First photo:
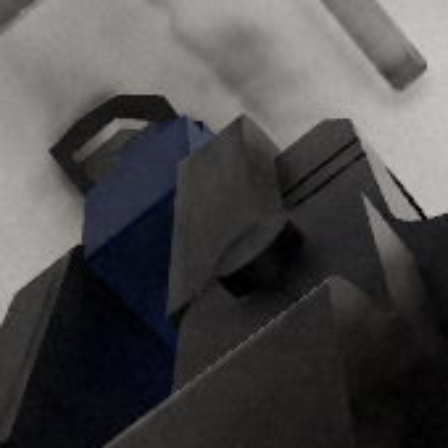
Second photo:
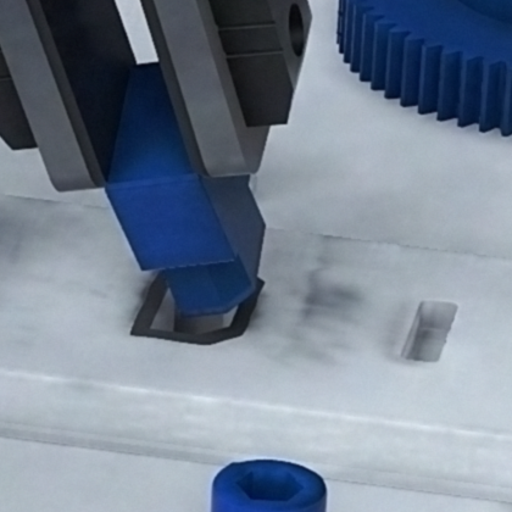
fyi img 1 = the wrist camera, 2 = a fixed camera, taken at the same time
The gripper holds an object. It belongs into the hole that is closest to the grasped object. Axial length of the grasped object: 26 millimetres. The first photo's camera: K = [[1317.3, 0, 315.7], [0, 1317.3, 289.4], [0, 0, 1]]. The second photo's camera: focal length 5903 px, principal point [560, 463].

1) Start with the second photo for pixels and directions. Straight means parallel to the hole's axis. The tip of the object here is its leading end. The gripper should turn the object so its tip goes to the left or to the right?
So the tip goes to the left.
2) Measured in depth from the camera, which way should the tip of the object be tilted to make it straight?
Toward the camera
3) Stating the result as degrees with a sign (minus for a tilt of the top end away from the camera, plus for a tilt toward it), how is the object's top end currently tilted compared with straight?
+20°
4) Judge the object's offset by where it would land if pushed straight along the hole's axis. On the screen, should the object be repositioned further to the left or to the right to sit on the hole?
It should be repositioned further to the left.
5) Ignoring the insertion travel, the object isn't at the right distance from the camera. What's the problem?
It's too close to the camera.
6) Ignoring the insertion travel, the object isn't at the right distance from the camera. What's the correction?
Move it farther from the camera.
